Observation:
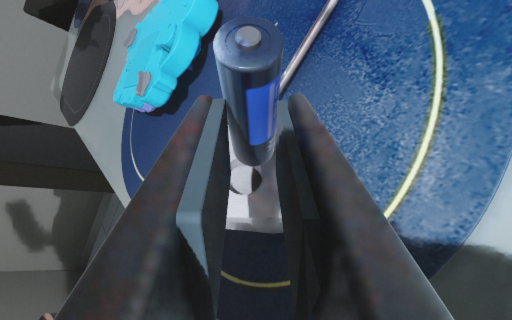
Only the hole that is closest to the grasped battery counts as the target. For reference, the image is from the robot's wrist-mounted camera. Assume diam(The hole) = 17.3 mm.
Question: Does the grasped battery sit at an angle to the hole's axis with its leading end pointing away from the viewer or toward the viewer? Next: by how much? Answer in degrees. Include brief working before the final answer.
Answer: If it were straight, the grasped battery would be seen about 22° from end-on
It's seen about 26° from end-on
Its rear end leans 26 - 22 = 4° away from the viewer, so its leading end points toward the viewer
Answer: toward, 4 deg
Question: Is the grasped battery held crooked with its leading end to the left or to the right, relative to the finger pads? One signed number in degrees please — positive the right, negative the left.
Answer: 1
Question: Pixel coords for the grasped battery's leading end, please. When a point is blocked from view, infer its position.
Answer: [253, 148]
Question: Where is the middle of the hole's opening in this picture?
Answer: [243, 175]
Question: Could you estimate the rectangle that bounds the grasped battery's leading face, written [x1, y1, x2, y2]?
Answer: [233, 130, 274, 167]
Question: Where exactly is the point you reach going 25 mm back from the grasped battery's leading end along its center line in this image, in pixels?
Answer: [251, 107]
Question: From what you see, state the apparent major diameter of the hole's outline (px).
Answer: 39 px
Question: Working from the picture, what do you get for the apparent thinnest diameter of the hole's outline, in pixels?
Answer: 37 px
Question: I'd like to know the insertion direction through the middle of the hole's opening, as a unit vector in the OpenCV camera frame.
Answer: [0.02, 0.33, 0.94]
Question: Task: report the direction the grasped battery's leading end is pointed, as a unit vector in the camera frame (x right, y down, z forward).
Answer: [0.02, 0.40, 0.92]
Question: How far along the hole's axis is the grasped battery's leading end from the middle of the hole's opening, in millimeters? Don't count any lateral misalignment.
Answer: 33.0 mm
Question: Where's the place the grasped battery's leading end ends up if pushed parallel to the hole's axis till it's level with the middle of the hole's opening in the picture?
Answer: [255, 175]
